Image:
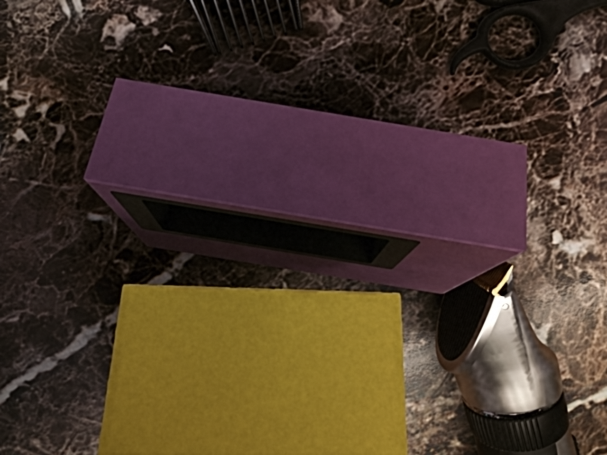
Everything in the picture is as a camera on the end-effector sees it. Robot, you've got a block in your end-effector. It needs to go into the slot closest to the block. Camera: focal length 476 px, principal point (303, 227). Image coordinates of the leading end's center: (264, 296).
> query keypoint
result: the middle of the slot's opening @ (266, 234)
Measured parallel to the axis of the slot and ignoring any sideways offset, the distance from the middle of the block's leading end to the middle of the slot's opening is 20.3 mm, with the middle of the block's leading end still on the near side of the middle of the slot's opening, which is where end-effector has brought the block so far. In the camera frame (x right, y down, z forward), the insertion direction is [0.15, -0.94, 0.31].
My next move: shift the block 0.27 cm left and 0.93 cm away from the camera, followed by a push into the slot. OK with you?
Not yet. Swing the block's rear end 7° left, pivoting on its leading end. Then make that move, and slide it straight in.
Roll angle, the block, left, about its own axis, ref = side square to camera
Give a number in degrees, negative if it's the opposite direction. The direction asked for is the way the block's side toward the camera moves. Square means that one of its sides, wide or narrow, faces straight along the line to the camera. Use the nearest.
2
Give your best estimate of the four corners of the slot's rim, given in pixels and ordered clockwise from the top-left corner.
(140, 199), (390, 240), (371, 263), (162, 229)
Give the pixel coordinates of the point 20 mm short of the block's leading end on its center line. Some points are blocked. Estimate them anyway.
(260, 373)
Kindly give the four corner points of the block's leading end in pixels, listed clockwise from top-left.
(120, 282), (402, 291), (380, 308), (149, 301)
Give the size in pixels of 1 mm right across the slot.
3.3
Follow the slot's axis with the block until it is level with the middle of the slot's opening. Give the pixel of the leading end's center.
(277, 226)
